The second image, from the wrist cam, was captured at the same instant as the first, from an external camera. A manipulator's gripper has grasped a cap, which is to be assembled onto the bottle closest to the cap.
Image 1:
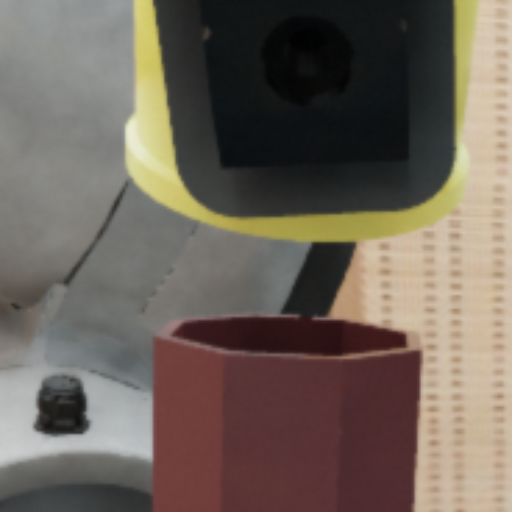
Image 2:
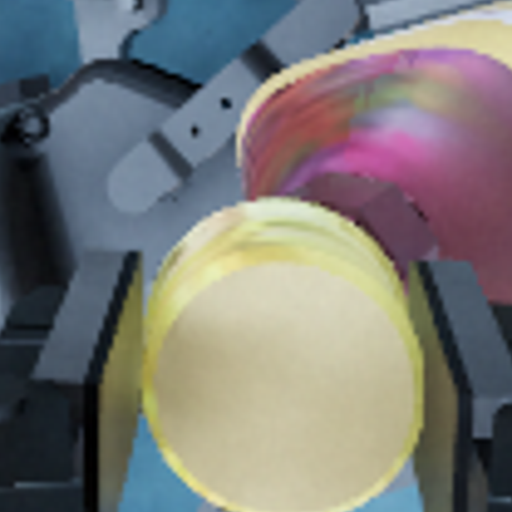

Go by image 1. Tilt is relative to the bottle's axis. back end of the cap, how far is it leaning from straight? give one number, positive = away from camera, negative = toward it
-21°
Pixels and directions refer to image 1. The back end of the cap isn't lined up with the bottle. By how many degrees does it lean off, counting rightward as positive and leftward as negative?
+2°
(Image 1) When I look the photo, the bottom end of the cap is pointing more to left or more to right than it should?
left
